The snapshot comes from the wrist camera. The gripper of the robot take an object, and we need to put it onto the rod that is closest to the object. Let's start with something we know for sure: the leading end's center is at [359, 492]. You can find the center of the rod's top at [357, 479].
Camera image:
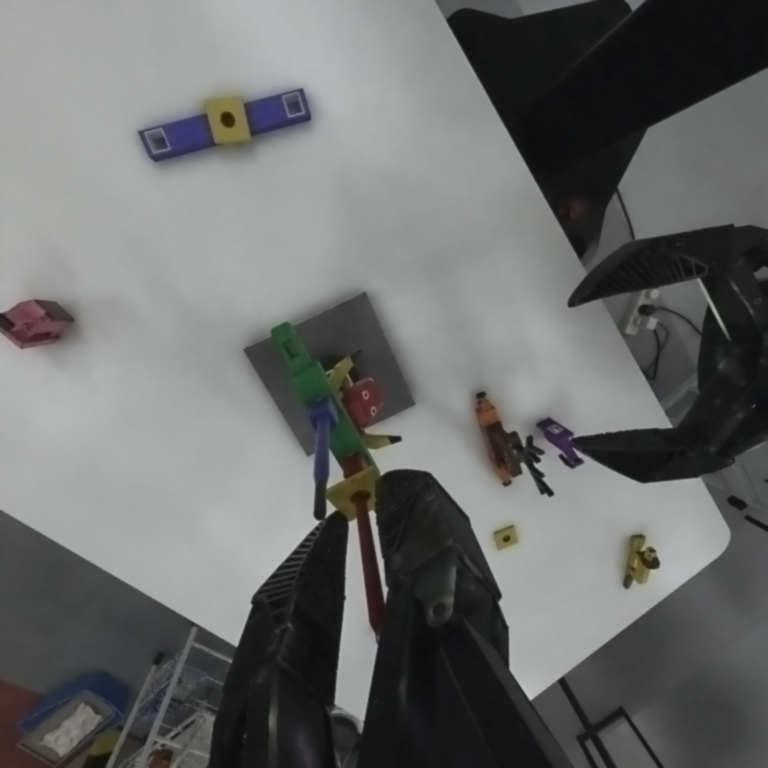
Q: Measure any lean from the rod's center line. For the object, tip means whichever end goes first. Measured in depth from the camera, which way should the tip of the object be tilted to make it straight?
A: Away from the camera

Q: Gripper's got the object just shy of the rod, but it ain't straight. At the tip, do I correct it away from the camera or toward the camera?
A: Away

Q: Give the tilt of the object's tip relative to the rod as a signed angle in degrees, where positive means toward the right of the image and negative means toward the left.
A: -5°

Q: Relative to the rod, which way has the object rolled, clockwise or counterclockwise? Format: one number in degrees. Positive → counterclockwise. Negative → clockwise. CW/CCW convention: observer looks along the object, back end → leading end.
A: 1

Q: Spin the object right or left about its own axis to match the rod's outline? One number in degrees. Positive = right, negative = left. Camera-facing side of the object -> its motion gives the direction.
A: 1
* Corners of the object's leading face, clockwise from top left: [323, 490], [372, 464], [392, 494], [347, 517]
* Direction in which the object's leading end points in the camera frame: [-0.27, -0.52, 0.81]
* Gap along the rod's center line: 11.6 mm
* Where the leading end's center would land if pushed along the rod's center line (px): [357, 480]
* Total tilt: 17°
